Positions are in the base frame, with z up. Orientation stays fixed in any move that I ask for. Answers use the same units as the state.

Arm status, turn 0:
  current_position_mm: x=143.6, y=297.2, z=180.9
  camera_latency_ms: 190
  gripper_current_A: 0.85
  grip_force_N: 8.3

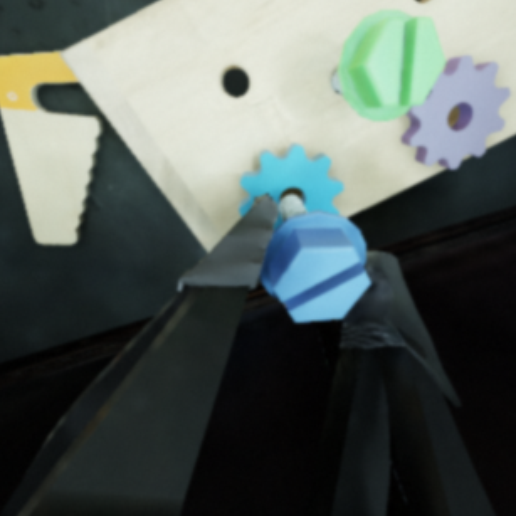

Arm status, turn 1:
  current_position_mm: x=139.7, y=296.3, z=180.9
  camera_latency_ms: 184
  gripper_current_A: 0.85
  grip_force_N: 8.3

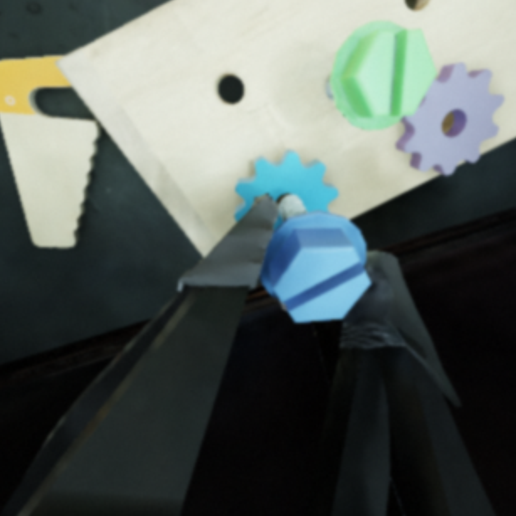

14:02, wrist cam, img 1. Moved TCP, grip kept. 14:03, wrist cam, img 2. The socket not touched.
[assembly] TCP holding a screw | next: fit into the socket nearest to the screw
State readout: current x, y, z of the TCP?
x=139.7, y=296.3, z=180.9

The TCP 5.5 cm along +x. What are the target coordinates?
x=194.7, y=296.3, z=180.9
